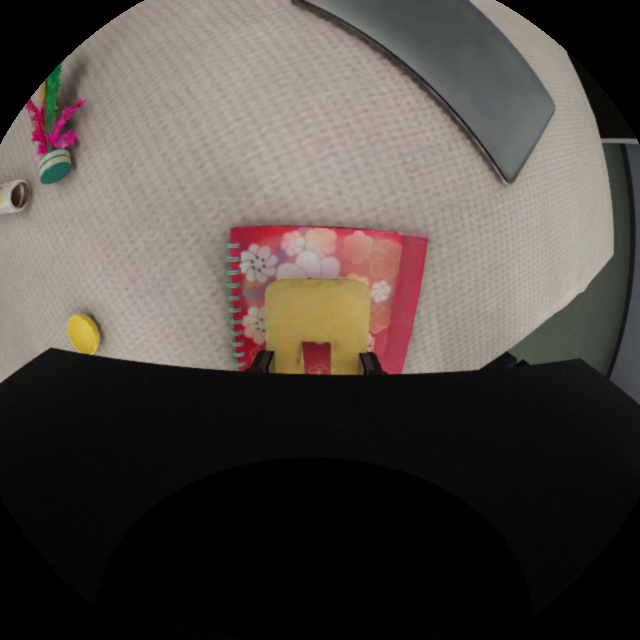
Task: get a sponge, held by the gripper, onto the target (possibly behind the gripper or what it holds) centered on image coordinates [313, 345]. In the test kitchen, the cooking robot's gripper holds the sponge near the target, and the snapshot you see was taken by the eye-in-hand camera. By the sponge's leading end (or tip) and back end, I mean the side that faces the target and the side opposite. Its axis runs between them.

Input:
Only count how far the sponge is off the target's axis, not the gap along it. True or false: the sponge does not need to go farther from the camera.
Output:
False

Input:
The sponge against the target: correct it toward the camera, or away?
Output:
away

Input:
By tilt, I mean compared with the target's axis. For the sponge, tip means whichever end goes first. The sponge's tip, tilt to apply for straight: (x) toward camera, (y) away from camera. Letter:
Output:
x

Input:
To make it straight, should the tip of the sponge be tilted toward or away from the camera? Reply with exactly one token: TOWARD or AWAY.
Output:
TOWARD

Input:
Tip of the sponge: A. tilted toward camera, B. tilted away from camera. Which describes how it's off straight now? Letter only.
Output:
B

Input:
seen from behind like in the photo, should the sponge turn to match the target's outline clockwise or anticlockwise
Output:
clockwise

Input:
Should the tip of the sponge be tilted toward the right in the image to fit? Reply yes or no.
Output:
no

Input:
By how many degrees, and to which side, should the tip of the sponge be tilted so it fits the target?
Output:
5.2° to the left
